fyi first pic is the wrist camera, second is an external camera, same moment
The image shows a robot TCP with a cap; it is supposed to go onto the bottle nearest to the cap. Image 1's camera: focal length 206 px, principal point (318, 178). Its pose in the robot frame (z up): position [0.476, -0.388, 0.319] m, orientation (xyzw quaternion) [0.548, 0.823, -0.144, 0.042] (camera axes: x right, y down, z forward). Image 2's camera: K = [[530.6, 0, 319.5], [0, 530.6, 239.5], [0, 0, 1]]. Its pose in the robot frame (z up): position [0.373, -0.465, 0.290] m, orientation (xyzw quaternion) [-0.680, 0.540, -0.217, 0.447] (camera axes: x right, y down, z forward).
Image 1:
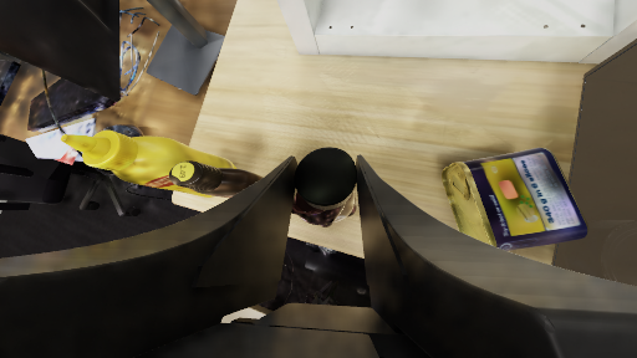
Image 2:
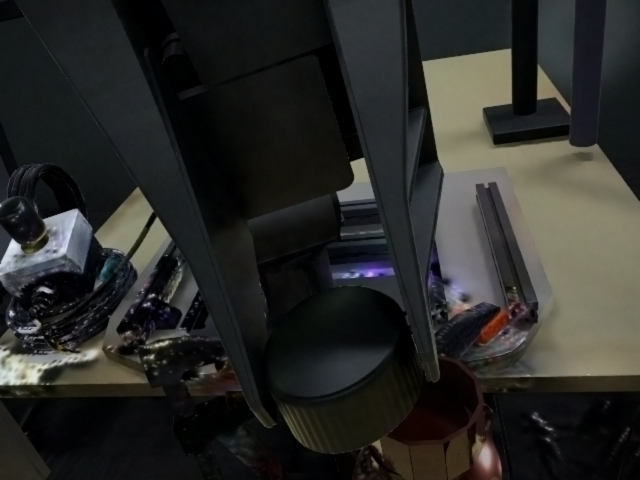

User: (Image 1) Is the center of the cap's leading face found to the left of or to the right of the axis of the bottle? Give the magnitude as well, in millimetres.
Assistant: right, 17.9 mm
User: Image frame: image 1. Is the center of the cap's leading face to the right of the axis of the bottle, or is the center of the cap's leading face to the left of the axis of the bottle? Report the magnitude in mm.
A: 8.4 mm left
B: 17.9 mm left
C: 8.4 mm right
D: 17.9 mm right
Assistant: D
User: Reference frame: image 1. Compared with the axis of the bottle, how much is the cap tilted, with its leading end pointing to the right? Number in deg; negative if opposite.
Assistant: -7
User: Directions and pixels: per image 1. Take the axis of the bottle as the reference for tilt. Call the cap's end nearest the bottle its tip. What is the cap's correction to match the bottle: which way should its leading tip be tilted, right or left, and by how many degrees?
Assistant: Right, 7 degrees
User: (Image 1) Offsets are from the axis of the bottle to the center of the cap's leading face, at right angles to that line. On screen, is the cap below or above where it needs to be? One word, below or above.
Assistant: above
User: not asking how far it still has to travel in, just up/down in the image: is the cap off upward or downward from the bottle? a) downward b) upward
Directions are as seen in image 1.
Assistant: b
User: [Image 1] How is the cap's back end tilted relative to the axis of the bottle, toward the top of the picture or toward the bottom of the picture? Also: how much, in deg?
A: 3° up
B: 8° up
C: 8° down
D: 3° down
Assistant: A
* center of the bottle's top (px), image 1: (305, 191)
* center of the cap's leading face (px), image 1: (326, 181)
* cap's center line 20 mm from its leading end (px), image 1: (324, 173)
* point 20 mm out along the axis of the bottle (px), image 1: (297, 187)
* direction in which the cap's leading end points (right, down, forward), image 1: [0.10, 0.24, 0.97]
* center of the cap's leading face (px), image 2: (355, 390)
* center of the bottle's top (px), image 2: (421, 394)
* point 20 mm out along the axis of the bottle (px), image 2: (414, 342)
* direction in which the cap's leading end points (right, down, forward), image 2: [0.31, 0.79, 0.54]
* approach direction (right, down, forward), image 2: [0.19, 0.84, 0.51]
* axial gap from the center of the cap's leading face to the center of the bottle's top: 11.5 mm
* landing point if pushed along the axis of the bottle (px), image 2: (361, 420)
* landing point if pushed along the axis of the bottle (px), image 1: (329, 184)
